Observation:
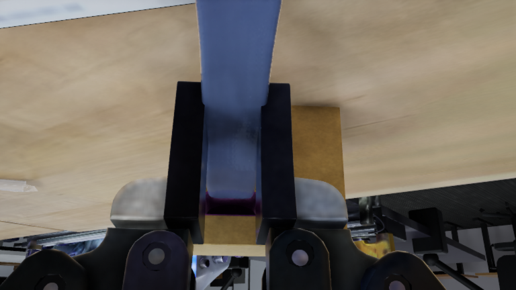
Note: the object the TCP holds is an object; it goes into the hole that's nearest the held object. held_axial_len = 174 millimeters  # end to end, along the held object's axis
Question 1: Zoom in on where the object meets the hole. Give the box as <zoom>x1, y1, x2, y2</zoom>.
<zoom>150, 110, 280, 240</zoom>
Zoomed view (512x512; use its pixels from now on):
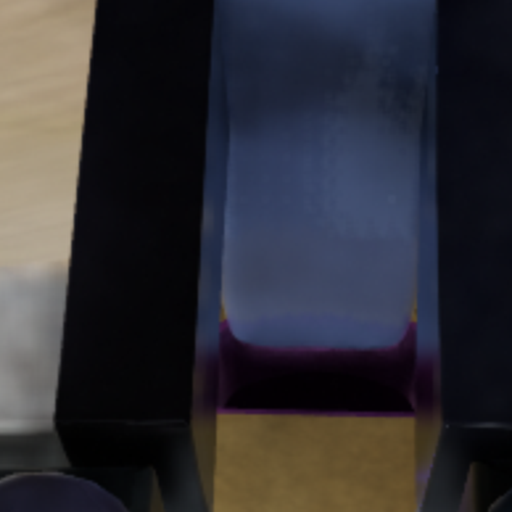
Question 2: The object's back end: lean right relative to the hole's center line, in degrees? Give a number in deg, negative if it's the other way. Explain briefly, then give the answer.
Leading end at (318, 337)
50 mm back along its center line: (326, 100)
If it were straight, that would be at (322, 178)
The difference has a component of 2.1 px right
At about 13.61 px/mm, that's 2.1 / 13.61 = 0.2 mm
Its back end leans asin(0.2 / 50) = 0° that way
Answer: 0
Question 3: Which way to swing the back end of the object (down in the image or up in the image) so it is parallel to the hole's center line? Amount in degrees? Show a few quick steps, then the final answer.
Leading end at (318, 337)
50 mm back along its center line: (326, 100)
If it were straight, that would be at (322, 178)
The difference has a component of 79.8 px up in the image
At about 12.75 px/mm, that's 79.8 / 12.75 = 6.3 mm
Its back end leans asin(6.3 / 50) = 7° that way, so its leading end points down in the image
Answer: 7 degrees down
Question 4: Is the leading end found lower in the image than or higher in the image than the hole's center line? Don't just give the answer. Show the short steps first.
Leading end at (318, 337), hole at (321, 358)
Gap along the axis ≈ 2.6 mm
Pushed straight in, it lands at (317, 343)
Its miss has a component of 14.8 px up in the image
Scale that way ≈ 9.56 px/mm
Offset = 14.8 / 9.56 = 1.5 mm
Answer: Higher
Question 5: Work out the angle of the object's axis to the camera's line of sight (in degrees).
21
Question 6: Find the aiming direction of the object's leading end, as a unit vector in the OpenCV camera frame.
[-0.07, 0.46, 0.88]
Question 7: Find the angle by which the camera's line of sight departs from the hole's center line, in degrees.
13
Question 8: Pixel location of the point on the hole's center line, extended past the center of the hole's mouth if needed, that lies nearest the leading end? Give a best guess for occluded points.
(321, 352)
